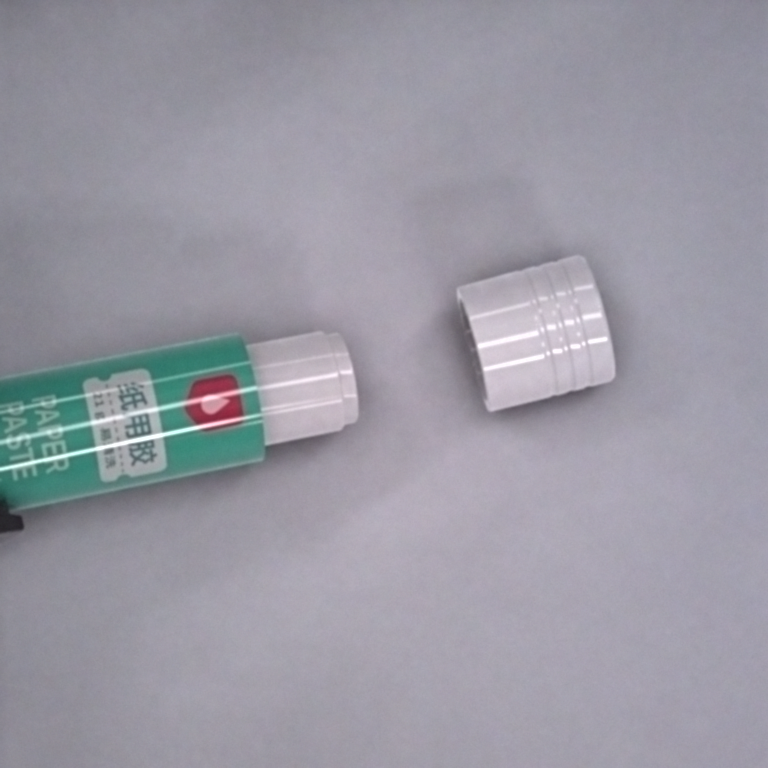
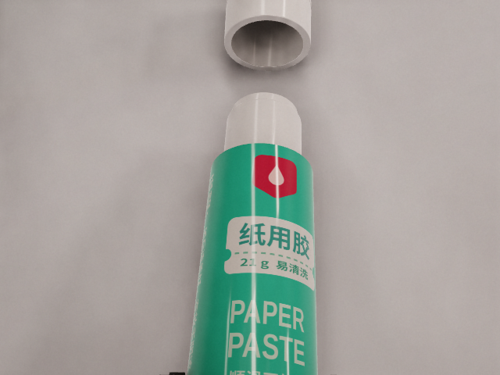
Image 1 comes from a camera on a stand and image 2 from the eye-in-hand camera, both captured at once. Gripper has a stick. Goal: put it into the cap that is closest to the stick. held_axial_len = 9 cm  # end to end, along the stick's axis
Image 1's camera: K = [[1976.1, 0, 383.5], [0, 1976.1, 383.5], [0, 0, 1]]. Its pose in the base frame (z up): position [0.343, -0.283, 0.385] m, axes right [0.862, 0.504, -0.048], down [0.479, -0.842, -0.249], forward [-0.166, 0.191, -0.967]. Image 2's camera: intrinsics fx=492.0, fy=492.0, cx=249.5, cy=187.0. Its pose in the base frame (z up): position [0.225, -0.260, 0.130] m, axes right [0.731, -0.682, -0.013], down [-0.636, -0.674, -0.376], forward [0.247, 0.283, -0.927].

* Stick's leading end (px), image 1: x=346, y=377
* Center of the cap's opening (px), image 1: x=473, y=349
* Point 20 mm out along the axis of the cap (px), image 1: x=373, y=375
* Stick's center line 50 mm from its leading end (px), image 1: x=90, y=427
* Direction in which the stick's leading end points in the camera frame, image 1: [0.96, -0.19, 0.20]
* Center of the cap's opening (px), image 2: x=267, y=45
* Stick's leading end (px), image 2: x=264, y=115
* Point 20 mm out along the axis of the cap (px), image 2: x=265, y=104
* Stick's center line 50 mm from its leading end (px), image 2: x=256, y=295
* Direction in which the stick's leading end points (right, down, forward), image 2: [0.05, -0.83, 0.55]
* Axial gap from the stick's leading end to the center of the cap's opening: 25.3 mm
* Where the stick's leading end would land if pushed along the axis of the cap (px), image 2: x=267, y=38
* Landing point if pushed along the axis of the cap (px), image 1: x=472, y=344
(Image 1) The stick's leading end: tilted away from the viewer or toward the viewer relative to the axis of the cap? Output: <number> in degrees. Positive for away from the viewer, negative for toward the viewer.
10.9
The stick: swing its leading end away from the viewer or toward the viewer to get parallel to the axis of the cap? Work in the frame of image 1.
Toward
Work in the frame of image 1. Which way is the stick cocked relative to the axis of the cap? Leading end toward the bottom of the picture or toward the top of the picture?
Down
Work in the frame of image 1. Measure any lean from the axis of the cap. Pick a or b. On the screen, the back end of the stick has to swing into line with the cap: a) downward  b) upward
a
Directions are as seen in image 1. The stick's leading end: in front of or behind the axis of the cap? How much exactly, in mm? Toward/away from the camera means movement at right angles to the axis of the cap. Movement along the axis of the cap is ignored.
In front, 3.1 mm
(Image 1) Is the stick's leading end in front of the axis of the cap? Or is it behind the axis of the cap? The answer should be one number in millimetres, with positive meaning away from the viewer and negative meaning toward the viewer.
-3.1
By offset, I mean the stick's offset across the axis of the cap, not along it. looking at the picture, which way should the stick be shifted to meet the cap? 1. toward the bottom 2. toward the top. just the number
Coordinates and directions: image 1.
1
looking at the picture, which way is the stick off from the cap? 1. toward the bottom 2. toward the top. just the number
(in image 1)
2
